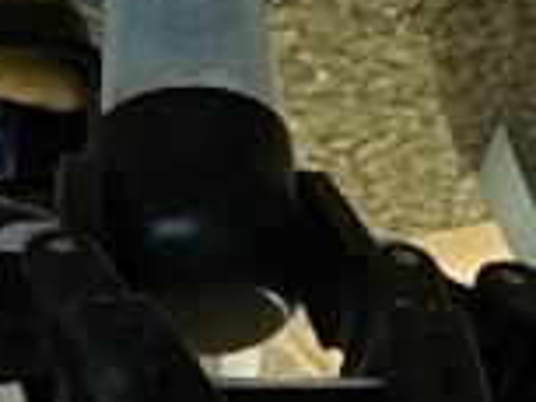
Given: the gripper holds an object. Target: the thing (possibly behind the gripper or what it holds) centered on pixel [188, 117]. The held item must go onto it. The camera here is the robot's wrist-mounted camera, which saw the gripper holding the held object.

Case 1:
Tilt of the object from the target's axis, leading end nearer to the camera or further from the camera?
further
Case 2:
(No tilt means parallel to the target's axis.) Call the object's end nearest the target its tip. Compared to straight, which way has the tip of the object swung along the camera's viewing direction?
Away from the camera
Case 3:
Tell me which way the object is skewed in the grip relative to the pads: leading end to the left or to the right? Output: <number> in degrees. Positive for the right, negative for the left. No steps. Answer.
+2
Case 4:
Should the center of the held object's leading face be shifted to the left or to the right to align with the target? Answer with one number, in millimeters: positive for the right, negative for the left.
+0.2
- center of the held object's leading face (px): (188, 154)
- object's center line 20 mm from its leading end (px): (191, 231)
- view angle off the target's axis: 55°
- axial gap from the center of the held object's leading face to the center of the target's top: 10.1 mm
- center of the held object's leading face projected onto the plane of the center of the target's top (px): (188, 116)
